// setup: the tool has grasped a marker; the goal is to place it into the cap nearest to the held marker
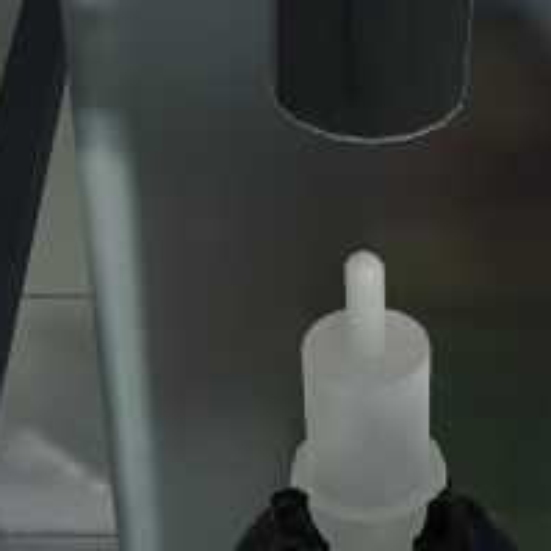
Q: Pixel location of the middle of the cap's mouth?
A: (367, 88)
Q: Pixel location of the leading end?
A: (363, 254)
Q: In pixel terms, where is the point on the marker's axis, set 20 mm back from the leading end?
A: (369, 509)
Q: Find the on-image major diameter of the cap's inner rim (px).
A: 165 px
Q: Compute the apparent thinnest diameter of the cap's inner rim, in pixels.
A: 93 px
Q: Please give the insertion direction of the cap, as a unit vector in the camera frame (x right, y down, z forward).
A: [0.01, -0.76, -0.65]
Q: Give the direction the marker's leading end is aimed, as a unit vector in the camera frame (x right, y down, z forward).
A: [-0.05, -0.82, -0.57]
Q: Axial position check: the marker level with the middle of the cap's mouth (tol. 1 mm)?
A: No
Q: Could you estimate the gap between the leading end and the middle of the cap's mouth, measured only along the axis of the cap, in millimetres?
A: 9.3 mm
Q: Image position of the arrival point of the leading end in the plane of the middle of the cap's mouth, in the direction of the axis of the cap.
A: (370, 118)
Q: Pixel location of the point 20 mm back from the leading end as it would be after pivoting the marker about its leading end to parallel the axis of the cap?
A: (351, 487)
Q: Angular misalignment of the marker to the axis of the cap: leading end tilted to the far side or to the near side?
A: Far side
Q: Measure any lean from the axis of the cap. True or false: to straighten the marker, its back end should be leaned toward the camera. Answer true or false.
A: false
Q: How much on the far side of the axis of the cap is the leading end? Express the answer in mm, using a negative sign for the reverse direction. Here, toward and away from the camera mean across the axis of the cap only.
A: -2.7
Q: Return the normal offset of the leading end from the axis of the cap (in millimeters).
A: 2.8 mm
